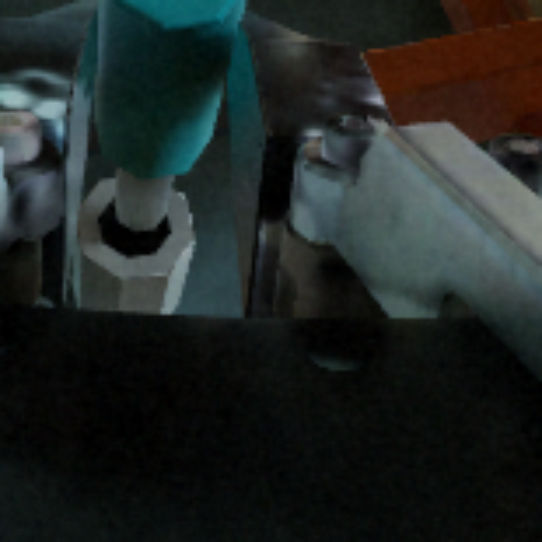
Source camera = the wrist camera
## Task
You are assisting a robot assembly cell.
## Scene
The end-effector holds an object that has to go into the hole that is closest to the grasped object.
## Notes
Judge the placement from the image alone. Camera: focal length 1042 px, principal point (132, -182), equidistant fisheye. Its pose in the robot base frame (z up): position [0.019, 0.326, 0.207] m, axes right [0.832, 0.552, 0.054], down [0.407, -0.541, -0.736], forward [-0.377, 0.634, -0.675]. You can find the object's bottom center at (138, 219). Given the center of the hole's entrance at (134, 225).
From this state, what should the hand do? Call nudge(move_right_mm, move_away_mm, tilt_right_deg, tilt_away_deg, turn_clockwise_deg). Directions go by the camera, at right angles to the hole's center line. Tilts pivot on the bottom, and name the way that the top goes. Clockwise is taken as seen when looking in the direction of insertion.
nudge(-0.6, -0.4, 0, 5, 0)
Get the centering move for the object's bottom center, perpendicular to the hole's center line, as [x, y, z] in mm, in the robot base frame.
[-0.4, -0.7, 0.0]
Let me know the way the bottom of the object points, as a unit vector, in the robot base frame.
[-0.04, 0.08, -1.00]
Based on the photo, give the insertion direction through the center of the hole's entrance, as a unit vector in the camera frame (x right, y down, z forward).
[-0.05, 0.74, 0.68]
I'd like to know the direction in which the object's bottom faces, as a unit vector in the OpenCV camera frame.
[-0.05, 0.68, 0.74]
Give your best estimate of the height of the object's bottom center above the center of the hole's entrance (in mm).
2 mm
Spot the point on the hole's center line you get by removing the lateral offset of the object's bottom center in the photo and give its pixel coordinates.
(134, 220)
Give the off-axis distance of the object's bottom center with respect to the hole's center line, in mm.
1 mm
